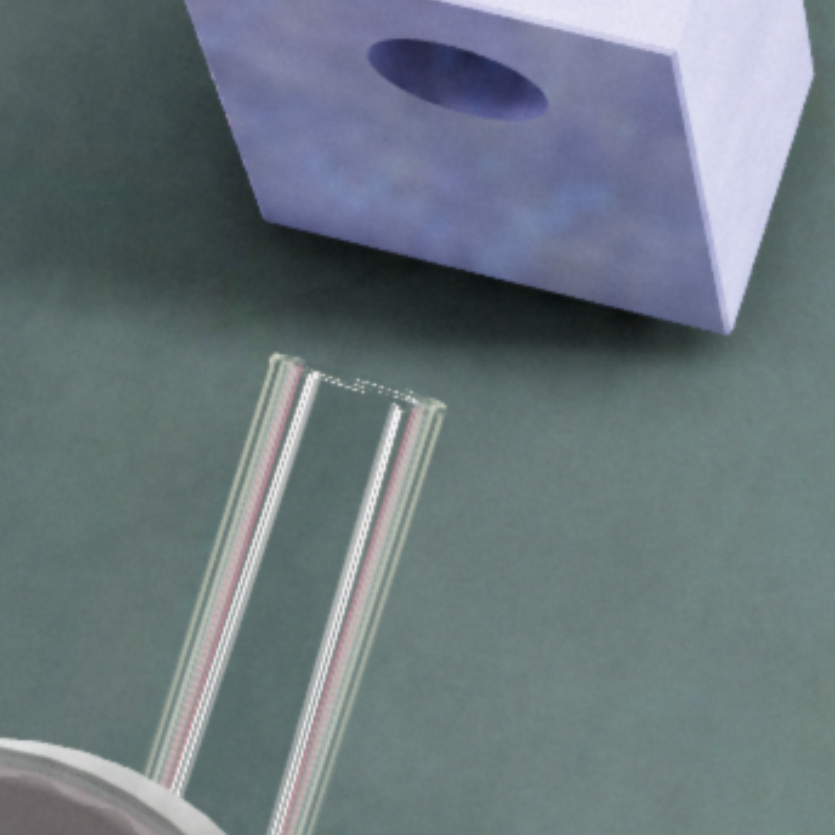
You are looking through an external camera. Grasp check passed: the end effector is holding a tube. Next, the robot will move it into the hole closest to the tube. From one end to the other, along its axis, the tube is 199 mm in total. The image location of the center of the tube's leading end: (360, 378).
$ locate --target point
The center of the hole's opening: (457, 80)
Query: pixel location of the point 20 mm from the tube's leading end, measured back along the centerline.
(307, 550)

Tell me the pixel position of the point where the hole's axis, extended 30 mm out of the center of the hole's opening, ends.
(376, 318)

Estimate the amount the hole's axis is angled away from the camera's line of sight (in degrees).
68

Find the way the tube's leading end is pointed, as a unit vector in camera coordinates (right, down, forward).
[0.29, -0.95, 0.10]

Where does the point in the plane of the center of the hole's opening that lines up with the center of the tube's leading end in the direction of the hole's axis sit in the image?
(458, 89)

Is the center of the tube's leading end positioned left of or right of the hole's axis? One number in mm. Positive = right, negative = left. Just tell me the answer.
0.4

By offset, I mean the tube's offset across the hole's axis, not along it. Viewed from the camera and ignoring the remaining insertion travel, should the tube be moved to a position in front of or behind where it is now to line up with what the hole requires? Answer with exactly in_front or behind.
in_front

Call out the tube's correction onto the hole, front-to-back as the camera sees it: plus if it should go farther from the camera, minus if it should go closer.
-2.6 mm

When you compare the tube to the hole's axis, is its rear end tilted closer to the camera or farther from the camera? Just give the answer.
farther

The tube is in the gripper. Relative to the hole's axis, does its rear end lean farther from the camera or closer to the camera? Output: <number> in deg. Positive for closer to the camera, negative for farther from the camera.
-13

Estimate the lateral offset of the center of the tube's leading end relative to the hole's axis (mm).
2.6
